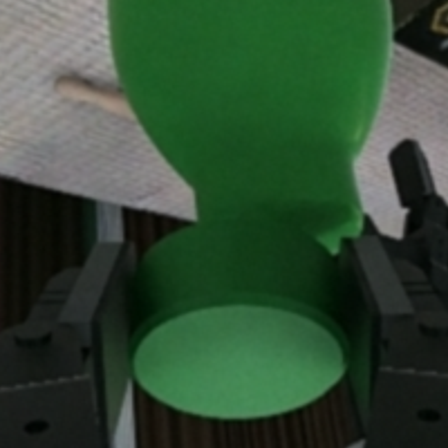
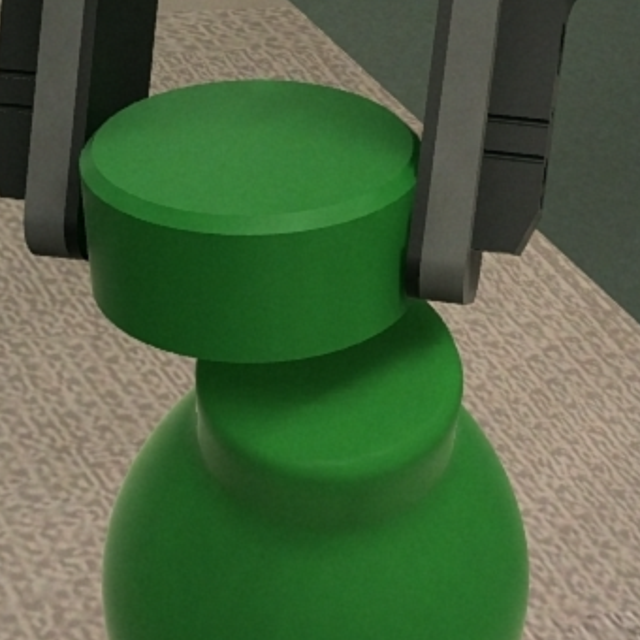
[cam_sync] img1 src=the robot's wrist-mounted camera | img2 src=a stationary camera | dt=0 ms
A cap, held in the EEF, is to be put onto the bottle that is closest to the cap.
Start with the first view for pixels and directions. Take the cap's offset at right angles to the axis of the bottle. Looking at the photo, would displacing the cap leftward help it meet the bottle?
No

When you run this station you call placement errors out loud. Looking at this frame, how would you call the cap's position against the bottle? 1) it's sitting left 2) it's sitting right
1

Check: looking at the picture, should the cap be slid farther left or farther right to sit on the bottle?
Farther right

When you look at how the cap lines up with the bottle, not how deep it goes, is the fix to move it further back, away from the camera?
Yes

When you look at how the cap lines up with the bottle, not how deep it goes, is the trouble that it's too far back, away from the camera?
No

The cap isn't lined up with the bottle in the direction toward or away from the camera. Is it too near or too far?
Too near

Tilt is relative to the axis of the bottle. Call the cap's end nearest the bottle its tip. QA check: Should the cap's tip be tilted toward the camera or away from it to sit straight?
The tip should be tilted 17° toward the camera.

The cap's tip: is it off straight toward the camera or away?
Away, by 17°.

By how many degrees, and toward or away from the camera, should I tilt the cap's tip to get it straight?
17 degrees, toward the camera.

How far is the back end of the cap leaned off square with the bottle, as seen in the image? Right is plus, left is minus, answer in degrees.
-5°
